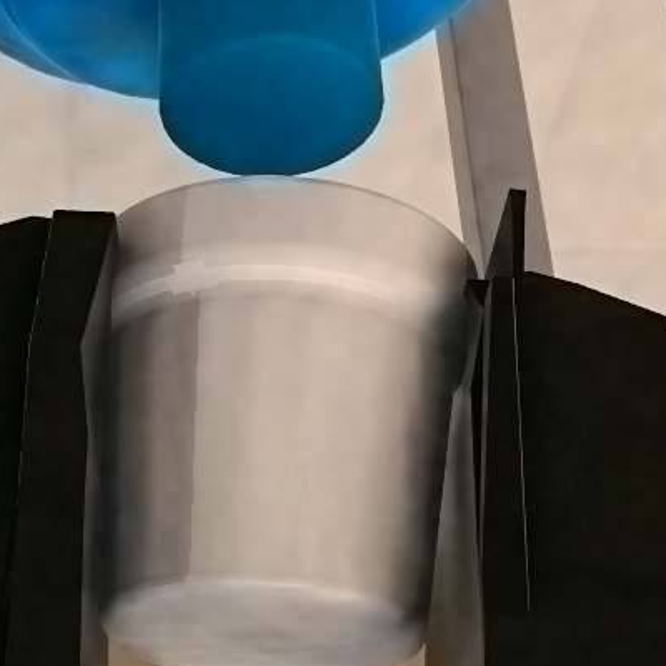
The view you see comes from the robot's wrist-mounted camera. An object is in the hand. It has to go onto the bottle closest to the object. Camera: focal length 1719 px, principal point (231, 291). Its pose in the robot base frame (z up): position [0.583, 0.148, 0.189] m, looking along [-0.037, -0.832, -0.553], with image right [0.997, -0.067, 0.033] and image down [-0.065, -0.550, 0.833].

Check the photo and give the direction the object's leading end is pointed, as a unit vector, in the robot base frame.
[0.10, 0.08, -0.99]
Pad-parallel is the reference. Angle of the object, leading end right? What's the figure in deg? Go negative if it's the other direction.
1.1
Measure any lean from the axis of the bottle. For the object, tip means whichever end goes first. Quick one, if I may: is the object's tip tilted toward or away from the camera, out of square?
Toward
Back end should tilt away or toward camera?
toward
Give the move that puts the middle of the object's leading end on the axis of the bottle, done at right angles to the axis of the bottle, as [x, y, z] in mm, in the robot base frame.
[-0.1, 0.1, 0.0]
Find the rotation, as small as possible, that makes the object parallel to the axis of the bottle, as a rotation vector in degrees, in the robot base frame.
[-5, 6, 0]
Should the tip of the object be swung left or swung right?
It should be swung left.
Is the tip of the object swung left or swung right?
It's swung right.
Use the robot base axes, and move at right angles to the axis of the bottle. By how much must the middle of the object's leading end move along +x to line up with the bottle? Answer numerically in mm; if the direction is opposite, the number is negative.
-0.1
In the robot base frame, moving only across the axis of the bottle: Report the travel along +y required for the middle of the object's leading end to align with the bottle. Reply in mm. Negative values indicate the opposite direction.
0.1
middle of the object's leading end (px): (282, 275)
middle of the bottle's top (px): (272, 113)
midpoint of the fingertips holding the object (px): (280, 270)
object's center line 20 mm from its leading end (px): (265, 574)
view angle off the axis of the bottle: 50.6°
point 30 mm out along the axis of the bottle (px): (295, 510)
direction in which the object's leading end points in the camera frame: [0.07, -0.88, 0.47]
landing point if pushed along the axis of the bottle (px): (273, 114)
